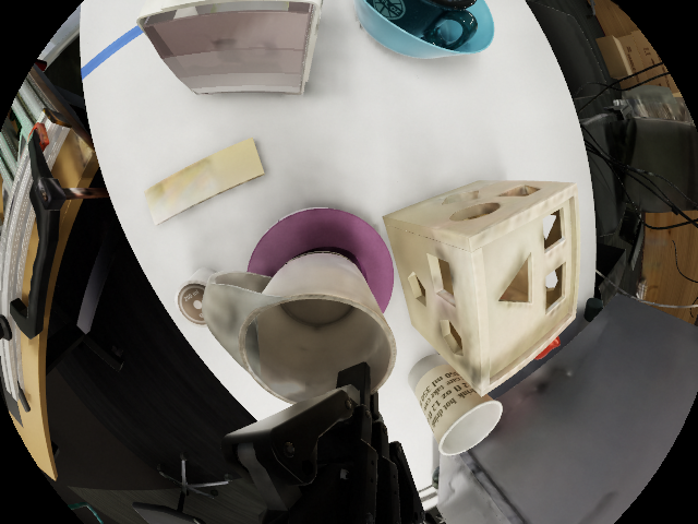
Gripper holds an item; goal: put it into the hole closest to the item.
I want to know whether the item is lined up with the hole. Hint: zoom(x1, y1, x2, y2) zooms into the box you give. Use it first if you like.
zoom(220, 220, 400, 400)
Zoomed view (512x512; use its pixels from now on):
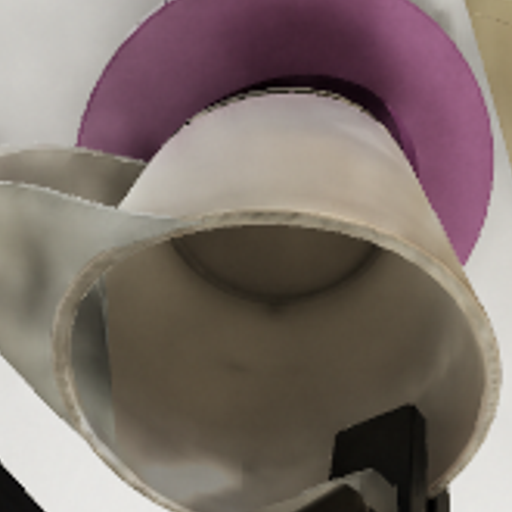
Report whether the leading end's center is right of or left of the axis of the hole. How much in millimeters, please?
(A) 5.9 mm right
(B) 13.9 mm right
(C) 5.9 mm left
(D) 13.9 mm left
C
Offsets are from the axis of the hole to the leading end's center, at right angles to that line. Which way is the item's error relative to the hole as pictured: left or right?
Left
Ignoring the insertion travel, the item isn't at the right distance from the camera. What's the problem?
It's too close to the camera.
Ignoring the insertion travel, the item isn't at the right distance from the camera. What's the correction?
Move it farther from the camera.
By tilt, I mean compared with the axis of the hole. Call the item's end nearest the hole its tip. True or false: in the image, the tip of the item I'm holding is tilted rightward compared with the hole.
True
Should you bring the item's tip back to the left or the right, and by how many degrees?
The left, 6°
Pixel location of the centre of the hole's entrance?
(291, 187)
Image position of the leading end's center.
(277, 200)
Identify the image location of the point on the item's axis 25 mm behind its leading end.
(277, 230)
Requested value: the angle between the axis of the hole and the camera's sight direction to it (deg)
20
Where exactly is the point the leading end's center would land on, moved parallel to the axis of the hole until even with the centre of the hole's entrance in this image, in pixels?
(273, 188)
